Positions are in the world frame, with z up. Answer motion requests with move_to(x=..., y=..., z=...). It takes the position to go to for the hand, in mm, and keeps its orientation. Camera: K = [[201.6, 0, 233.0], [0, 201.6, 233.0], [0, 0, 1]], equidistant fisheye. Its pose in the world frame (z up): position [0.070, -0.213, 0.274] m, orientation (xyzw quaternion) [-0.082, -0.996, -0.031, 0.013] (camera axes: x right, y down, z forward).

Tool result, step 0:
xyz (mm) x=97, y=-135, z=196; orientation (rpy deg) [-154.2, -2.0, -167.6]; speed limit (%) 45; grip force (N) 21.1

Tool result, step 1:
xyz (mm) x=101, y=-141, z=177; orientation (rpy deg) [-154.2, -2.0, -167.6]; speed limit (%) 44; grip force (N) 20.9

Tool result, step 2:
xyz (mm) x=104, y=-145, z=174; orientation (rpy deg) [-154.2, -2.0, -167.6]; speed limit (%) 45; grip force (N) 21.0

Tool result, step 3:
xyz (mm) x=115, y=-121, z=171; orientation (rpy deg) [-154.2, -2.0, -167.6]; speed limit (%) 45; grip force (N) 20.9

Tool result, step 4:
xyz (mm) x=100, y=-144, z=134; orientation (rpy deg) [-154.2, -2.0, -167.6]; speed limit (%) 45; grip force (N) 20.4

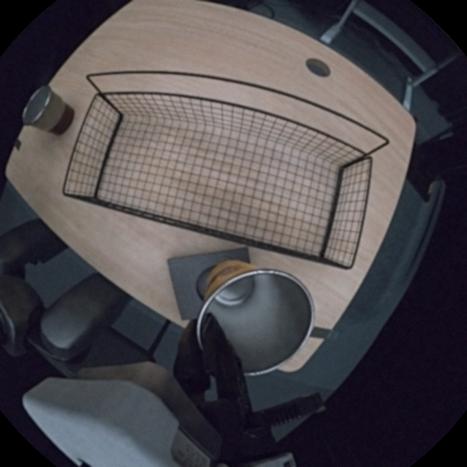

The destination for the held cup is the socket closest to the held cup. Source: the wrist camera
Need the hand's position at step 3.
x=115, y=-121, z=171

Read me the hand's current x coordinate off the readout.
100 mm
